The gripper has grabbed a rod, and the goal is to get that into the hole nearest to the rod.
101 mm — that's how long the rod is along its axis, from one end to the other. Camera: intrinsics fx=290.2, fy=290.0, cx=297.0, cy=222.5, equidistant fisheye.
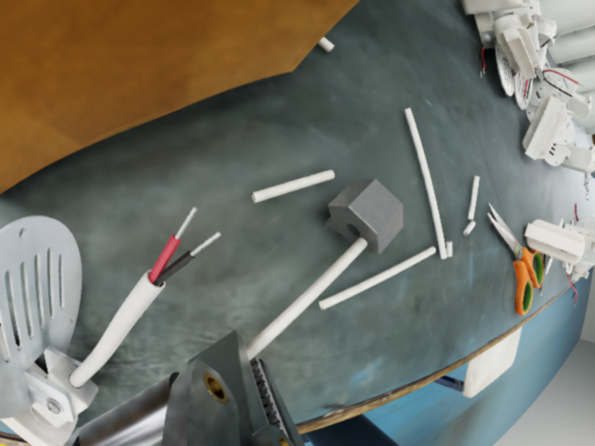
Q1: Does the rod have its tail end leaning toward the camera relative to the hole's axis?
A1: Yes

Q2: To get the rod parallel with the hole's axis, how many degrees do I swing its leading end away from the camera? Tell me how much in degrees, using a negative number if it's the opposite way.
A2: -11

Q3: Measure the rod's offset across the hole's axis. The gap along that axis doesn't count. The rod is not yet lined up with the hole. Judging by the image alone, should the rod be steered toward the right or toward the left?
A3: Toward the left
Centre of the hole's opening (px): [353, 230]
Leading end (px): [362, 242]
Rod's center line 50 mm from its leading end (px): [289, 315]
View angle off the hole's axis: 67°
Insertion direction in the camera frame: [0.70, -0.66, 0.28]
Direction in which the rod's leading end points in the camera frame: [0.69, -0.56, 0.46]
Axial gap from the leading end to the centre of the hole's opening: 1 mm
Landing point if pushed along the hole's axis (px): [364, 240]
